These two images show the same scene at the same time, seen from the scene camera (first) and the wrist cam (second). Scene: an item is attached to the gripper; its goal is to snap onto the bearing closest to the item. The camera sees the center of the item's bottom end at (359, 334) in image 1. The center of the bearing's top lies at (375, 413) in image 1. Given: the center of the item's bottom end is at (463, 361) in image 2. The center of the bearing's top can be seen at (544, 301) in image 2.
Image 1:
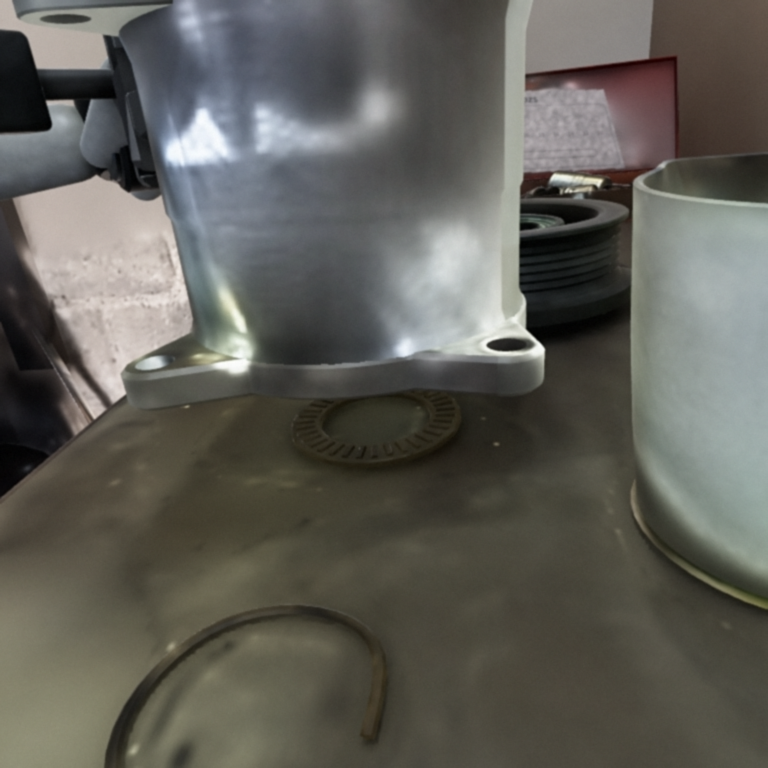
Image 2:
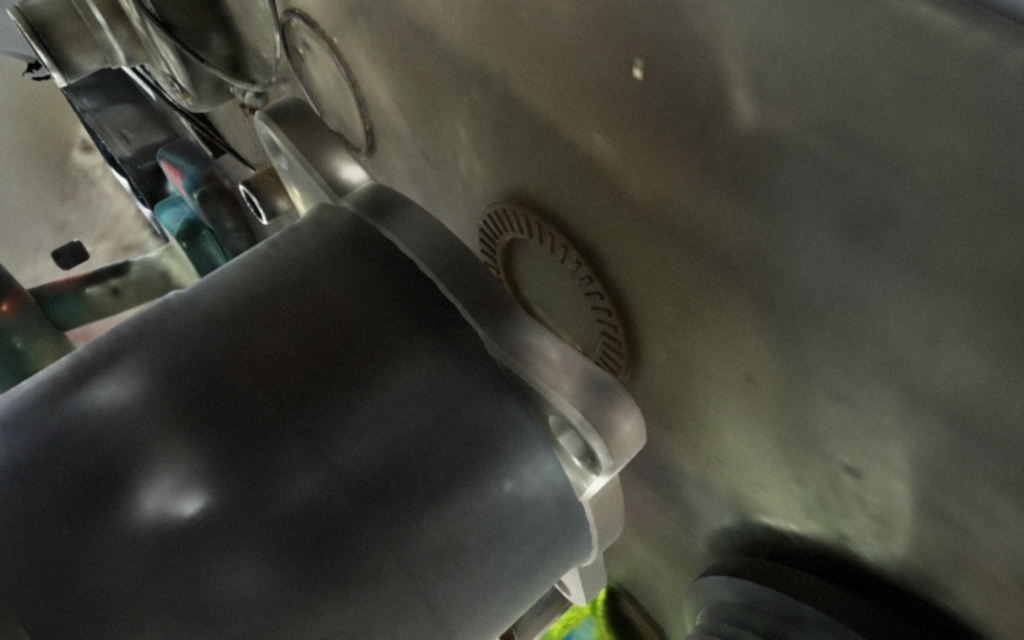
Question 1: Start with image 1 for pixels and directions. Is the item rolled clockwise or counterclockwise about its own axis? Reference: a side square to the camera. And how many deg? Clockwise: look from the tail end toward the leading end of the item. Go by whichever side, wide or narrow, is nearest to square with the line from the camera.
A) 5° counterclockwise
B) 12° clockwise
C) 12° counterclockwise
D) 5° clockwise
B

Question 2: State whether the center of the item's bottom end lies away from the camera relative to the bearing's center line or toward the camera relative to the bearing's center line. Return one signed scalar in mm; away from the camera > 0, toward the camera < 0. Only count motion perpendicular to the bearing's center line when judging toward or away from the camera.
2.1

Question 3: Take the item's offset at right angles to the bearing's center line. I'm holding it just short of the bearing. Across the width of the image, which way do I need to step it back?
To the right.

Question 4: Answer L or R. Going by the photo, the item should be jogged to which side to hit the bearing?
R

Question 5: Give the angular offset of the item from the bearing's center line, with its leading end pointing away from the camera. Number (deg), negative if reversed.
-1

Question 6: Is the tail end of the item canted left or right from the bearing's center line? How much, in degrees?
Right, 1°
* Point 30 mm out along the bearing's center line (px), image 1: (366, 341)
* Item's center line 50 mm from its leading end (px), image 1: (344, 193)
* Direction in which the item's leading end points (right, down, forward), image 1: [0.08, 0.91, 0.40]
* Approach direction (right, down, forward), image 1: [0.10, 0.91, 0.41]
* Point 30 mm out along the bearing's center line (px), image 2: (466, 358)
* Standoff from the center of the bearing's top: 32.2 mm
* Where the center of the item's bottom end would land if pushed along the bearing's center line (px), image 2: (548, 299)
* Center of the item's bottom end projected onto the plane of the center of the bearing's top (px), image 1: (369, 412)

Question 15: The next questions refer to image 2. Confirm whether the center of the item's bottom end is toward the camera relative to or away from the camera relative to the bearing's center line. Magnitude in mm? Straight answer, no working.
Toward, 3.0 mm

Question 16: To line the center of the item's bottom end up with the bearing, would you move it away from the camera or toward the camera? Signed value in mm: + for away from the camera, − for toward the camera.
3.0
